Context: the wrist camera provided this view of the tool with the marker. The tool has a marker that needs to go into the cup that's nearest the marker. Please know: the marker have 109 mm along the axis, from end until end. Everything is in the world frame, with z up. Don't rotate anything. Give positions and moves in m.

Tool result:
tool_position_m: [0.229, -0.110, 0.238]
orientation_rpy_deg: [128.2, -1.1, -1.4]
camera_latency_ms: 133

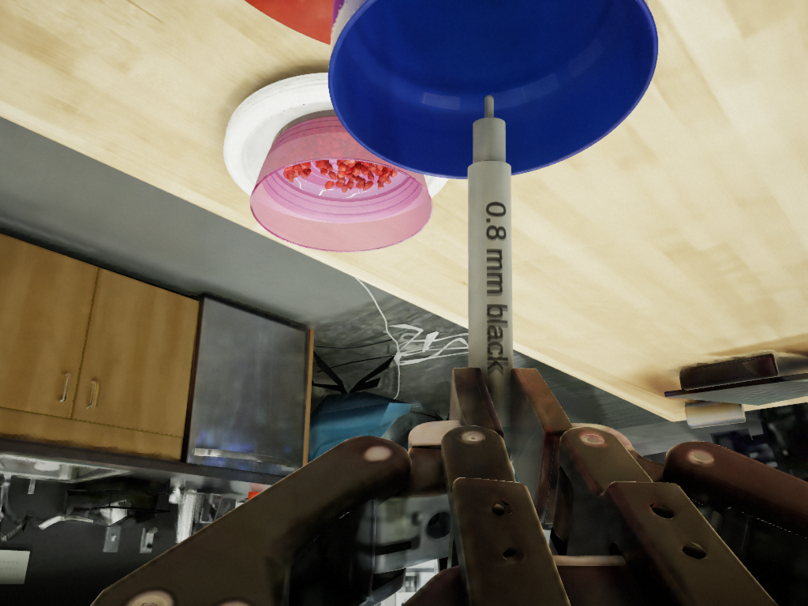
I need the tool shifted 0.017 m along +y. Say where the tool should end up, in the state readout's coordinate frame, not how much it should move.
[0.229, -0.093, 0.238]
